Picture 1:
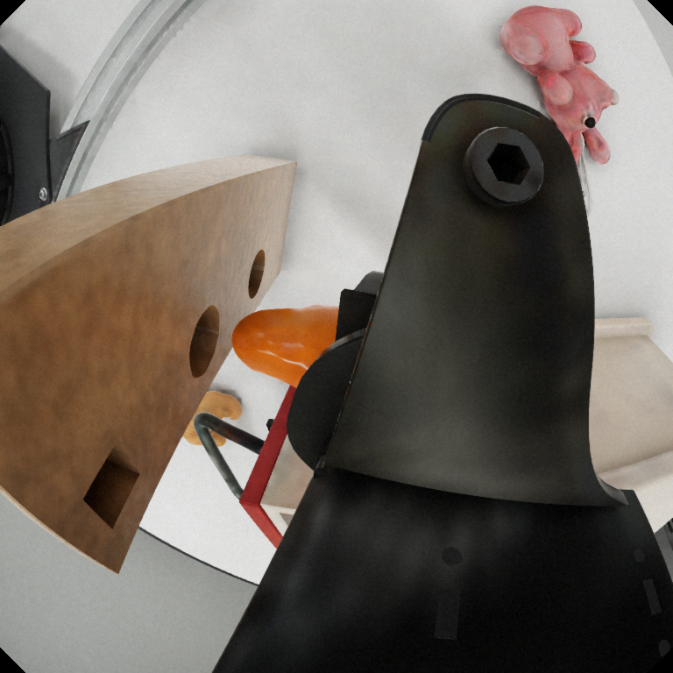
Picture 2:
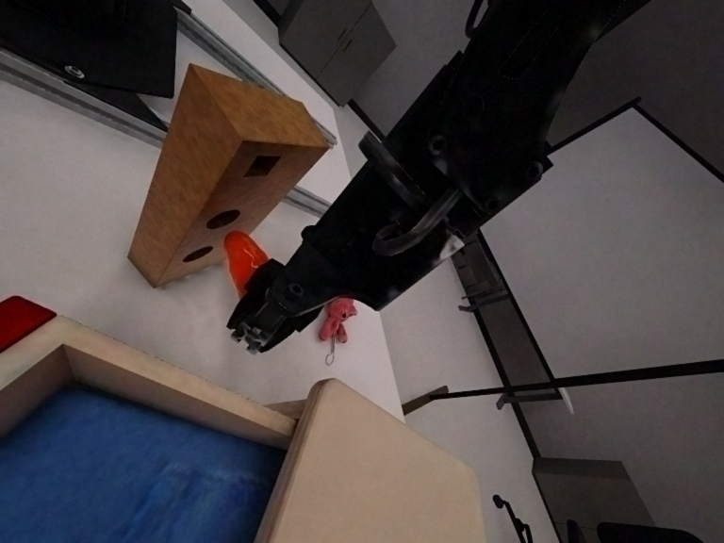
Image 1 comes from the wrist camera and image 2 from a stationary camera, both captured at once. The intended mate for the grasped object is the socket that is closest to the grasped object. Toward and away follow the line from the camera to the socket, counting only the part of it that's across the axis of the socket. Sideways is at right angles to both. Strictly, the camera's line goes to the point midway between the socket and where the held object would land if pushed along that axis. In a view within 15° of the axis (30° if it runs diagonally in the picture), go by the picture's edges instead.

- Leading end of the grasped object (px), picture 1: (232, 335)
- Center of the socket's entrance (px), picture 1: (205, 341)
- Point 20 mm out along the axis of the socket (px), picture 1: (278, 360)
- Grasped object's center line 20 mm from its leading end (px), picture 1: (307, 348)
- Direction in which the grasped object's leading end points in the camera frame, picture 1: [-0.97, -0.17, -0.19]
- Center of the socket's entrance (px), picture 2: (224, 219)
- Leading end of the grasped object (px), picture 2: (231, 231)
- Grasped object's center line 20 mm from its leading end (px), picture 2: (249, 263)
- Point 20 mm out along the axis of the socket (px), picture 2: (247, 250)
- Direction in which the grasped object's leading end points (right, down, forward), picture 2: [-0.40, -0.89, -0.19]
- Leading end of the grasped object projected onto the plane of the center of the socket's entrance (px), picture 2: (224, 221)
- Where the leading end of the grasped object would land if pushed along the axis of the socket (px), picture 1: (210, 330)

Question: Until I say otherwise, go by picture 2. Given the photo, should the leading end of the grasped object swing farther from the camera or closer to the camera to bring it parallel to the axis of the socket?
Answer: Farther

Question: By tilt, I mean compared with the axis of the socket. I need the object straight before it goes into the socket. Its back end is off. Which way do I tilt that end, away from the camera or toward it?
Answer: Toward the camera.

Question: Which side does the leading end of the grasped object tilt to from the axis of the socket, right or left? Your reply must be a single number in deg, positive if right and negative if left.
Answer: 7.6

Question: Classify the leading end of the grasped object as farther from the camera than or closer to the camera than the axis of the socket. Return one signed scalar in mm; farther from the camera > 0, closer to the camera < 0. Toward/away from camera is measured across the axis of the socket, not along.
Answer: 4

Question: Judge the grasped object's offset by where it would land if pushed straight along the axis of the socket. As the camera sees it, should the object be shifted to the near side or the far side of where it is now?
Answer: the near side

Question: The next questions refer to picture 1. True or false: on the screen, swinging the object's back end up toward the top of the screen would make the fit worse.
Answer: True

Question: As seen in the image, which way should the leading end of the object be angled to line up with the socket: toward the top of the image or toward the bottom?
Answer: top
